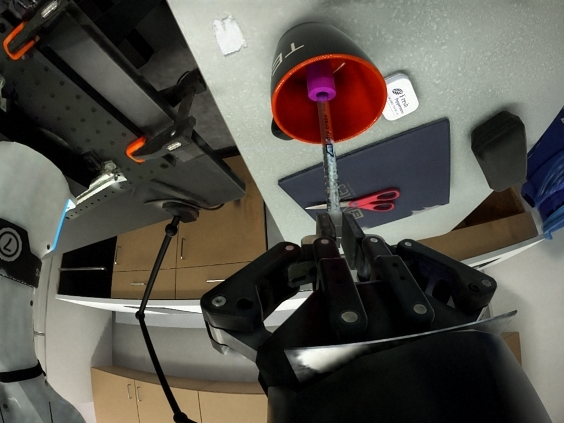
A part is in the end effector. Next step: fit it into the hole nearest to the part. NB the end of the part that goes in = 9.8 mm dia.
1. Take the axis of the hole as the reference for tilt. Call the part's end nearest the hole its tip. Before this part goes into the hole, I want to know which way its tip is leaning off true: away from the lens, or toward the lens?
Away from the lens
